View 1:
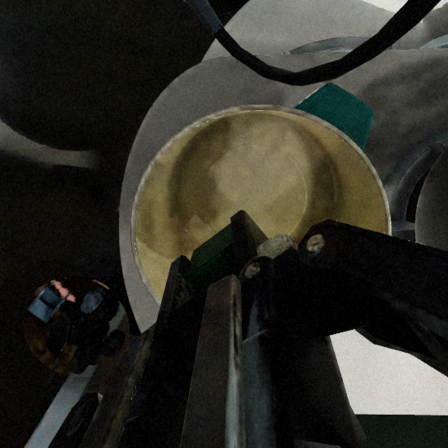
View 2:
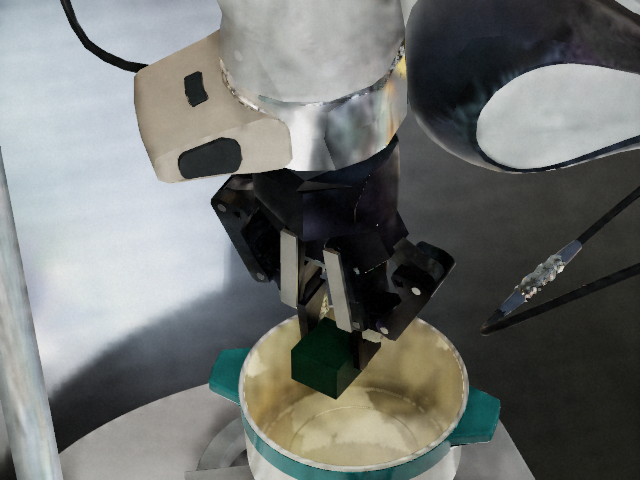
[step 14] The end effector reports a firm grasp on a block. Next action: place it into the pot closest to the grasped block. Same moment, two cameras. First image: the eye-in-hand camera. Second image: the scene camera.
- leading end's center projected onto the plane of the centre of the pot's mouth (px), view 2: (329, 375)
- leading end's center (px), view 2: (329, 371)
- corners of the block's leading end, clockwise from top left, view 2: (323, 343), (368, 365), (336, 400), (290, 378)
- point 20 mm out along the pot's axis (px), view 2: (353, 356)
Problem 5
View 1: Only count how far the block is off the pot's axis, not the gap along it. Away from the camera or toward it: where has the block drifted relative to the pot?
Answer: Away from it
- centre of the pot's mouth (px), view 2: (353, 382)
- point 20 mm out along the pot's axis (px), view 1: (262, 258)
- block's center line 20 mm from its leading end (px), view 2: (329, 346)
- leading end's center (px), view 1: (238, 258)
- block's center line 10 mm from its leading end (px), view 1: (238, 270)
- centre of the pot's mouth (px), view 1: (258, 235)
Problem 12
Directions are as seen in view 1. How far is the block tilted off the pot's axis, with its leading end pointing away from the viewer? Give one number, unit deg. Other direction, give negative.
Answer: 1
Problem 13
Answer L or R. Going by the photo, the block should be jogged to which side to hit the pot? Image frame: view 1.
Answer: R
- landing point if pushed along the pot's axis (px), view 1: (238, 255)
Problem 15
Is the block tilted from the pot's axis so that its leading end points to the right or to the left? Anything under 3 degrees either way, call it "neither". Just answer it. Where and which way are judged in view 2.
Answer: neither
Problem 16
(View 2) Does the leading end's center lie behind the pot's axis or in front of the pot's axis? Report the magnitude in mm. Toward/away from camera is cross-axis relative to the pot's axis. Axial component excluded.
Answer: behind, 6.1 mm
